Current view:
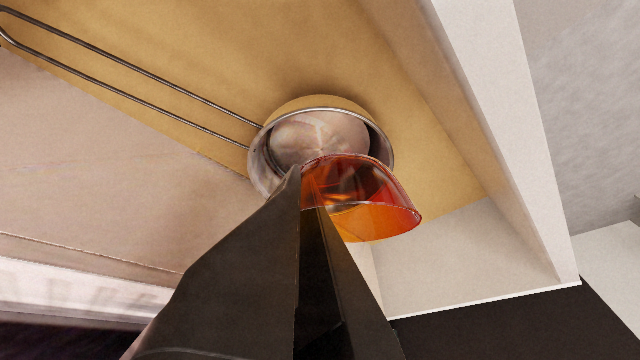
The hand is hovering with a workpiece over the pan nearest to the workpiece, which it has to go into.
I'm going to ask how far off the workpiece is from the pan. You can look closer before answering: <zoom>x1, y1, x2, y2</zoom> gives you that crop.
<zoom>170, 0, 470, 300</zoom>
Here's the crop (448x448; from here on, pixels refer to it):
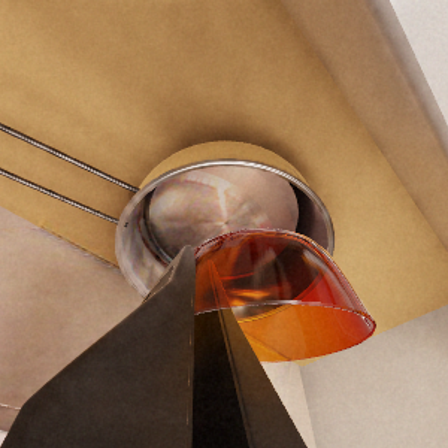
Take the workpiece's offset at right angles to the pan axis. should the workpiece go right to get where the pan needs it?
no
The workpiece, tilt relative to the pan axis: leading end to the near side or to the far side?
Near side
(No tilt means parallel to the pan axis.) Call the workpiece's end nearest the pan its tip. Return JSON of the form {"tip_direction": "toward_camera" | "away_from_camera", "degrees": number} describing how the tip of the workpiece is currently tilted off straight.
{"tip_direction": "toward_camera", "degrees": 16.3}
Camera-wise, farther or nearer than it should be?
Nearer
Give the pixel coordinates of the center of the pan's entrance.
[225, 263]
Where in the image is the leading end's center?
[252, 262]
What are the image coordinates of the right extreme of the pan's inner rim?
[328, 255]
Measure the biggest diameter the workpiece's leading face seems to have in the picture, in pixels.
126 px
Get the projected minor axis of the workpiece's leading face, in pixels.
63 px
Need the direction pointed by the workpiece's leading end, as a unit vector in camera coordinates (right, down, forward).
[-0.02, -0.88, 0.48]
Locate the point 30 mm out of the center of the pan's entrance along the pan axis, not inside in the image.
[227, 316]
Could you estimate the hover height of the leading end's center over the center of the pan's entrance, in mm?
10.3 mm
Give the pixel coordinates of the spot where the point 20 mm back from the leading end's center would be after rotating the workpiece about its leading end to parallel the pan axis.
[257, 299]
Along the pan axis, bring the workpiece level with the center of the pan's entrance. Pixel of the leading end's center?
[250, 246]
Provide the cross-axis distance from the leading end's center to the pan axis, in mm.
15.2 mm
